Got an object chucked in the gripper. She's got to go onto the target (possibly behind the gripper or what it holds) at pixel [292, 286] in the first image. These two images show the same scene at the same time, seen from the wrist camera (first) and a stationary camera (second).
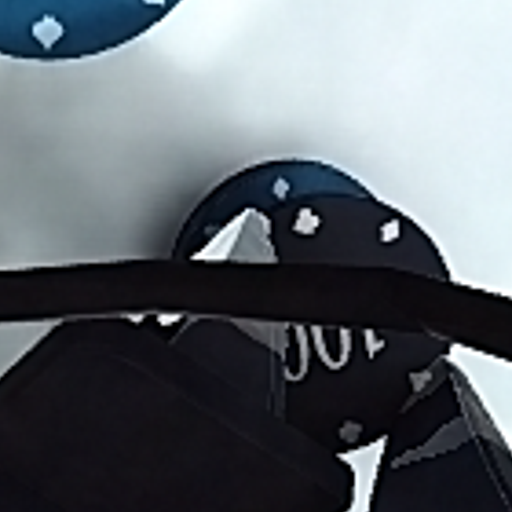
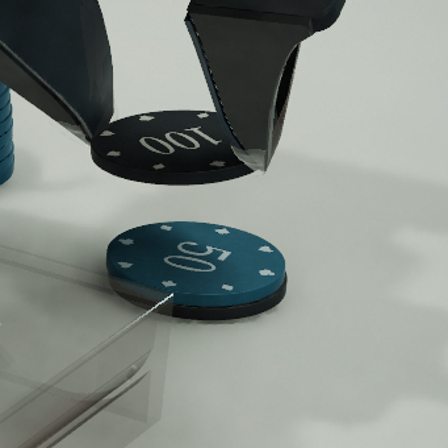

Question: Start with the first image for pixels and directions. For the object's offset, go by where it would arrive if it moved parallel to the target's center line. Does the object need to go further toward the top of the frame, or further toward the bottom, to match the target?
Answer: Further toward the bottom

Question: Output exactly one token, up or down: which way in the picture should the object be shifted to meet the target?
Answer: down

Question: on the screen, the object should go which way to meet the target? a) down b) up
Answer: a

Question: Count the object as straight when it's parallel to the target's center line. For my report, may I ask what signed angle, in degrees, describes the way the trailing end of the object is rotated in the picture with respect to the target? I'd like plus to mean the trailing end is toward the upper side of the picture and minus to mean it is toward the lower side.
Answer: +3°

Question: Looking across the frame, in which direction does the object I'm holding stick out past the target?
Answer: To the left.

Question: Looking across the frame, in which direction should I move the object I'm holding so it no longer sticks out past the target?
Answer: To the right.

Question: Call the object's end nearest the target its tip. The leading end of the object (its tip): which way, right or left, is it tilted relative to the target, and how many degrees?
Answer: Right, 4°
